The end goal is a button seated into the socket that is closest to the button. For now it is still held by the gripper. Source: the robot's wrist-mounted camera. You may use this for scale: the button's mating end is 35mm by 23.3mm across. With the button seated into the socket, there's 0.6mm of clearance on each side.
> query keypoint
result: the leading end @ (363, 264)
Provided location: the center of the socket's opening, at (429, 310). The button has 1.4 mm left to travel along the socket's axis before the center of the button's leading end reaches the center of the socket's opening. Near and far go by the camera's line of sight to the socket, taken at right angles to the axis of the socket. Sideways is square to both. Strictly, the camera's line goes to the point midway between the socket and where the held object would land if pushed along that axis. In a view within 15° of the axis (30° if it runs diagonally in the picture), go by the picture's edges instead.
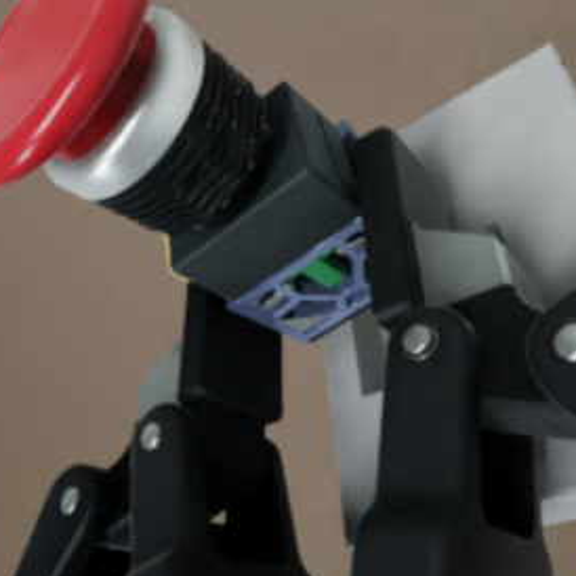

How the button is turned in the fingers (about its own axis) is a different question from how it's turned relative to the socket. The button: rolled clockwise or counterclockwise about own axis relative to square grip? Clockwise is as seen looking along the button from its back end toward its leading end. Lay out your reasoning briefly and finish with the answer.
Across its leading end, its midline runs from (302, 304) to (430, 221)
Square in the fingers, that would run from (300, 293) to (433, 232)
So it's rolled about 9° counterclockwise
So: counterclockwise
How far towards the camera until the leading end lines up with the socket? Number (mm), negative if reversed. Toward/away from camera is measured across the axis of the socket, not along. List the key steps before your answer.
Leading end at (363, 264), socket at (429, 310)
Gap along the axis ≈ 1.4 mm
Pushed straight in, it lands at (366, 267)
Its miss has a component of 75.8 px farther from the camera
Scale that way ≈ 3.8 px/mm
Offset = 75.8 / 3.8 = 19.9 mm
So: 19.9
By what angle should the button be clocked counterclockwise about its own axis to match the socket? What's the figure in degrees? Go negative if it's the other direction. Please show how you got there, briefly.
Across its leading end, its midline runs from (302, 304) to (430, 221)
Matched to the socket, that would run from (300, 294) to (433, 231)
So it's rolled about 8° counterclockwise
So: -8
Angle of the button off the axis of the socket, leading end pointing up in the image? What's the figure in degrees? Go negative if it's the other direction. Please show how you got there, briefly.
Leading end at (363, 264)
50 mm back along its center line: (187, 146)
If it were straight, that would be at (187, 148)
The difference has a component of 1.7 px up in the image
At about 6.27 px/mm, that's 1.7 / 6.27 = 0.3 mm
Its back end leans asin(0.3 / 50) = 0° that way
So: 0
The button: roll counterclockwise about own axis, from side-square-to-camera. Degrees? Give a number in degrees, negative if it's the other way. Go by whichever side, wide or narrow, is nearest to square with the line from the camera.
-30
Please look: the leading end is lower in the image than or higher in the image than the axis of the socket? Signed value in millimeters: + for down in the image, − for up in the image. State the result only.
-0.3
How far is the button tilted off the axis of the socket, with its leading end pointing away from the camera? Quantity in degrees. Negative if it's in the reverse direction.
0
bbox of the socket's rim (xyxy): [347, 220, 533, 397]
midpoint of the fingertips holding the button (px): (313, 201)
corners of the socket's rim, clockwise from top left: (347, 290), (497, 220), (533, 334), (362, 397)
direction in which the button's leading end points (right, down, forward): [0.59, 0.39, 0.71]
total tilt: 0°
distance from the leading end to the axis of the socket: 19.9 mm
